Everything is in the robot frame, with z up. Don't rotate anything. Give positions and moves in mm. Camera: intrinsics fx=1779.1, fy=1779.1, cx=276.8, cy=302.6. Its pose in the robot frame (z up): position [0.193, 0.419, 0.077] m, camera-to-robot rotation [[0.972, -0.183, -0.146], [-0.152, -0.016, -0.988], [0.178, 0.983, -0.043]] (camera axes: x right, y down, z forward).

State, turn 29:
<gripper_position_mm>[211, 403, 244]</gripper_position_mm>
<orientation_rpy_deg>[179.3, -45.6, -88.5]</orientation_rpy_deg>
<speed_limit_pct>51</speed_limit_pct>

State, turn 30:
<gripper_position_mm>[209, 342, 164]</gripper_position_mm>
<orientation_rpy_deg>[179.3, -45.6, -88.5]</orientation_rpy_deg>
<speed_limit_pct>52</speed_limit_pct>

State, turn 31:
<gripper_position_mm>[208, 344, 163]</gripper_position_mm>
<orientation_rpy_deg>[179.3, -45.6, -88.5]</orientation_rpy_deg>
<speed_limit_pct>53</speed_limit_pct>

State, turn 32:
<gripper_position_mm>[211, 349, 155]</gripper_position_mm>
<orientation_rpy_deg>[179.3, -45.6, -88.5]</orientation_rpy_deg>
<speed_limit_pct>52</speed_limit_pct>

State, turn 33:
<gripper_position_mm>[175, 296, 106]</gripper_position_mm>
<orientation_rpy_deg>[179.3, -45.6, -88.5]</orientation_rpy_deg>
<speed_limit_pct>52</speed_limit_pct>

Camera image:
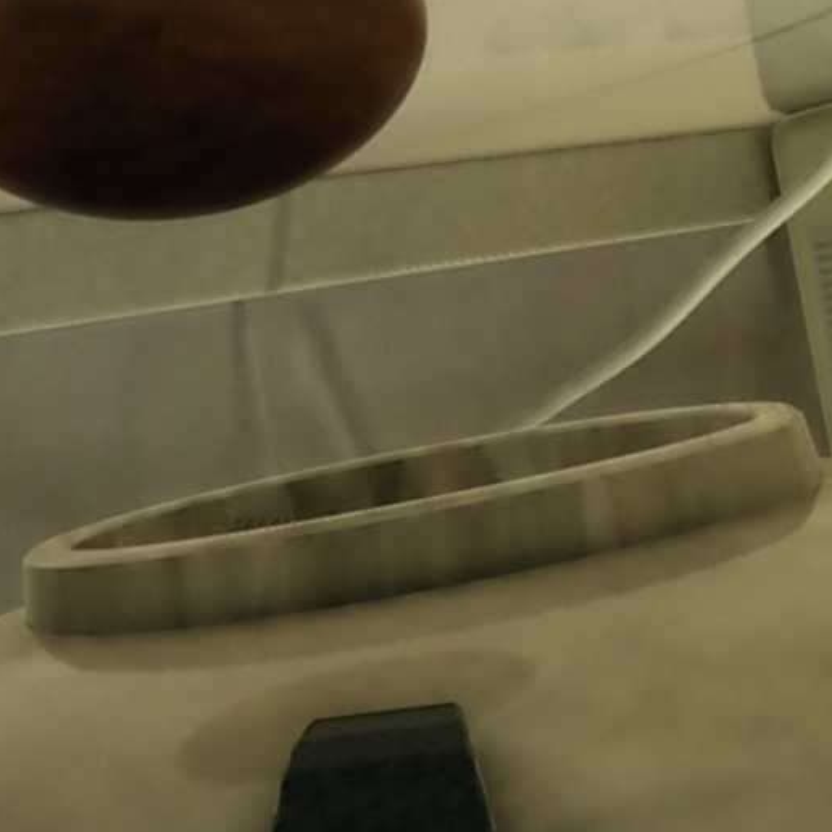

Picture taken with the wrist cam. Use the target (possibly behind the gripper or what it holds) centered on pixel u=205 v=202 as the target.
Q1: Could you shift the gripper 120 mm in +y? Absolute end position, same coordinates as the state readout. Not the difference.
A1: [175, 416, 106]

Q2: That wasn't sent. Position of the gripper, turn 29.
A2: [211, 403, 244]

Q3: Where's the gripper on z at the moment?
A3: 106 mm
